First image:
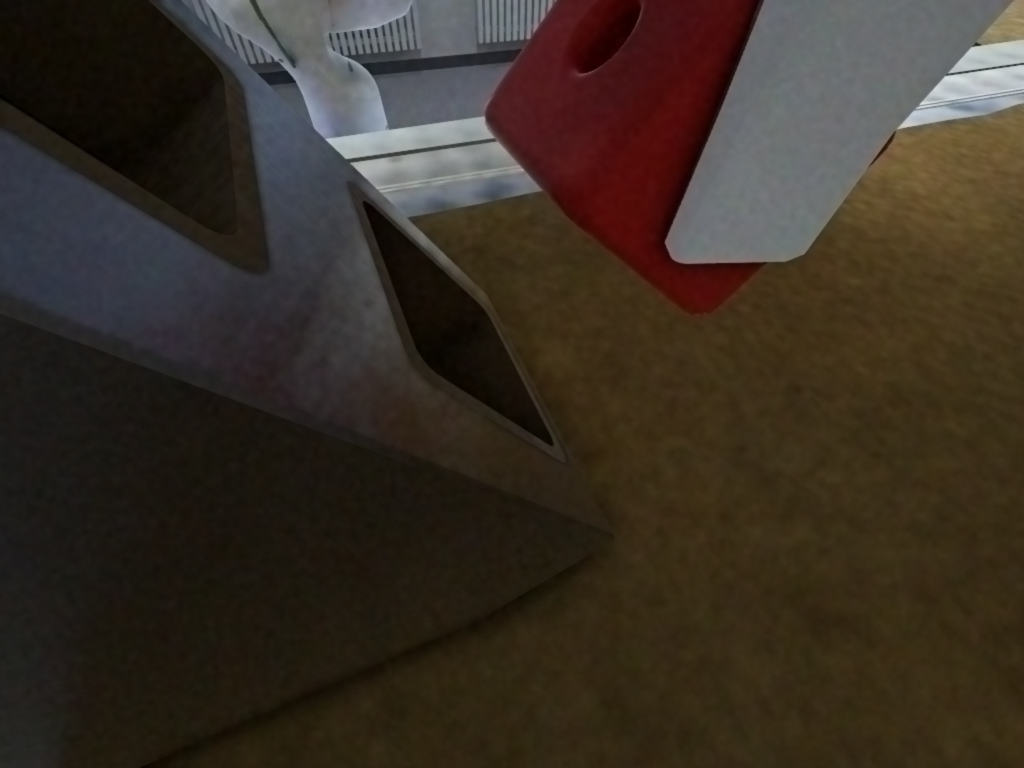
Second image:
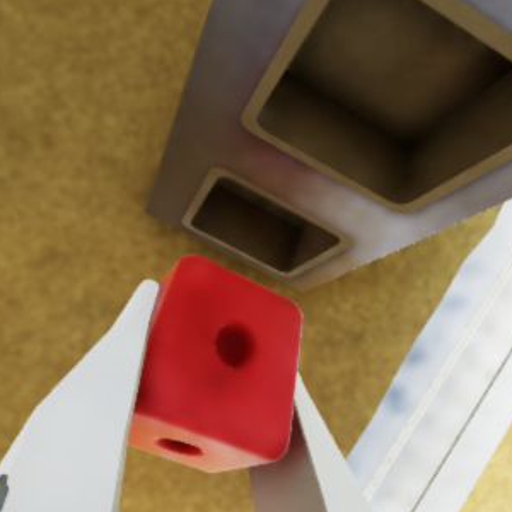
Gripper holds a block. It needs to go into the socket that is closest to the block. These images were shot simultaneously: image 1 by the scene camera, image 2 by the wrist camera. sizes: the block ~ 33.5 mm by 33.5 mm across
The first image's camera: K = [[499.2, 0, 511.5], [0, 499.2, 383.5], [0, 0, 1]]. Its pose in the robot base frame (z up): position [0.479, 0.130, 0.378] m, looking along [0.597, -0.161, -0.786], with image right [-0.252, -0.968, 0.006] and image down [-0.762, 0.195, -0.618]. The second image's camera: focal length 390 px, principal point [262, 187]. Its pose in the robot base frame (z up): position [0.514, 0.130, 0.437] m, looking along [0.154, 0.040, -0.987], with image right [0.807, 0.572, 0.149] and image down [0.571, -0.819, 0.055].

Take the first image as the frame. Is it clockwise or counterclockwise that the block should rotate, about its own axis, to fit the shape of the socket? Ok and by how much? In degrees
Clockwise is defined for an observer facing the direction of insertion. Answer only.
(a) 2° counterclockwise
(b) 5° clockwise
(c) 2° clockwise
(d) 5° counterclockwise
d
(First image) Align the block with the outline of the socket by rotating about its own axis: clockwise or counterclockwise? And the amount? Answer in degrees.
5° counterclockwise
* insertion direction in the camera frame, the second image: [0.32, -0.77, 0.54]
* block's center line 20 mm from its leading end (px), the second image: [198, 378]
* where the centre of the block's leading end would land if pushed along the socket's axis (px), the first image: [451, 328]
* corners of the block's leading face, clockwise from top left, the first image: [472, 116], [599, 225], [701, 329], [564, 218]
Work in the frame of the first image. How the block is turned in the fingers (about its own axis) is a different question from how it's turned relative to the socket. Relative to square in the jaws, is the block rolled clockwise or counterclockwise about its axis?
counterclockwise
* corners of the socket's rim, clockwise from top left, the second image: [220, 173], [345, 240], [285, 274], [188, 224]
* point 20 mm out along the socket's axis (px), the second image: [235, 289]
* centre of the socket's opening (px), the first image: [463, 328]
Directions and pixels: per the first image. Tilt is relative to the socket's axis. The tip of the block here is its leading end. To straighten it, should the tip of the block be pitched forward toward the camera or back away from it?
The tip should be pitched forward toward the camera.
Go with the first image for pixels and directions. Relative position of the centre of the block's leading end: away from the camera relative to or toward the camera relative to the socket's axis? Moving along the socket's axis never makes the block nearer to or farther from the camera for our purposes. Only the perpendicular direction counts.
toward
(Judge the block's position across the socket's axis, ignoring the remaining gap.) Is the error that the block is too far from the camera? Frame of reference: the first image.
No
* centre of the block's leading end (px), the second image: [220, 301]
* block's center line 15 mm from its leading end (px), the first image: [662, 135]
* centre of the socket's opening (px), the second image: [258, 231]
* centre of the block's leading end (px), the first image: [587, 223]
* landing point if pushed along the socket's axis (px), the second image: [253, 219]
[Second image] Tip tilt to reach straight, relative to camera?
13° toward the camera.
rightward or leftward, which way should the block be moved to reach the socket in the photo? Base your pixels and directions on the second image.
rightward
